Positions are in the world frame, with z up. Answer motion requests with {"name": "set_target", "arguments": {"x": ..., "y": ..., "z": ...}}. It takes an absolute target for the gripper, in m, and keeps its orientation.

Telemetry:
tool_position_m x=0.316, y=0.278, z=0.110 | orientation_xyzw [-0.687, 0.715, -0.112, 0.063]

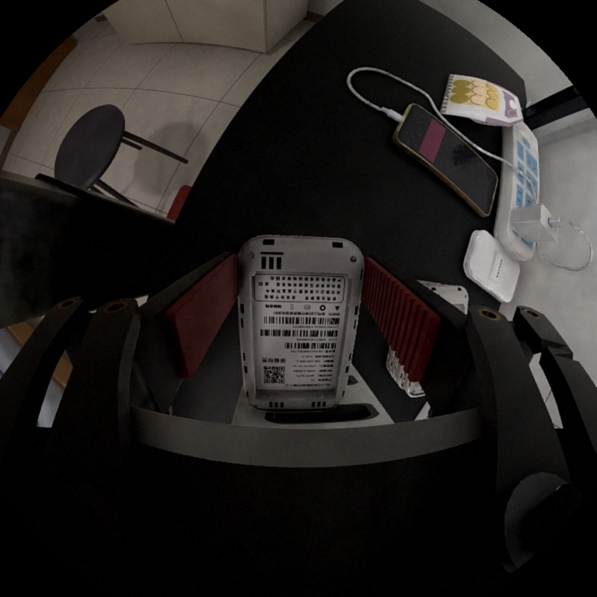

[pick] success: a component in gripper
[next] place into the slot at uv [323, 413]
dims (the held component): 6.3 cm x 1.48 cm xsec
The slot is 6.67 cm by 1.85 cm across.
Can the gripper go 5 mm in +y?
{"name": "set_target", "arguments": {"x": 0.316, "y": 0.283, "z": 0.110}}
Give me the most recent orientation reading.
[-0.687, 0.715, -0.112, 0.063]
